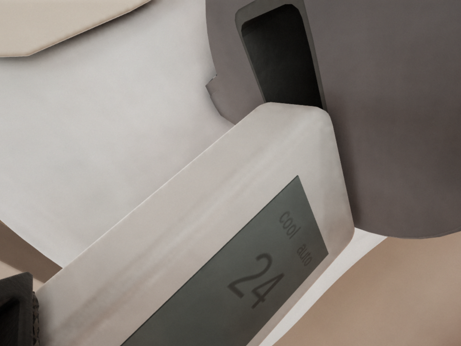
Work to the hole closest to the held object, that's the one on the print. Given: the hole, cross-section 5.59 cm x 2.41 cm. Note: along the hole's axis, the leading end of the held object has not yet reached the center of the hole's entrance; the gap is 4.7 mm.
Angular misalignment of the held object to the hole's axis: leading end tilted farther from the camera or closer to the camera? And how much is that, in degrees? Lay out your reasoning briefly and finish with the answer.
If it were straight, the held object would be seen about 62° from end-on
It's seen about 62° from end-on
Its back end leans 62 - 62 = 0°
Final answer: 0°
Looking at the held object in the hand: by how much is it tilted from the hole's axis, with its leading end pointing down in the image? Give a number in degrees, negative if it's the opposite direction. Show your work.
Leading end at (320, 172)
50 mm back along its center line: (188, 302)
If it were straight, that would be at (179, 288)
The difference has a component of 15.8 px down in the image
At about 4.07 px/mm, that's 15.8 / 4.07 = 3.9 mm
Its back end leans asin(3.9 / 50) = 4° that way, so its leading end points up in the image
Final answer: -4
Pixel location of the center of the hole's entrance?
(294, 118)
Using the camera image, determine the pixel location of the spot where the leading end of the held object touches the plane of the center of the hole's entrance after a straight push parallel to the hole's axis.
(331, 162)
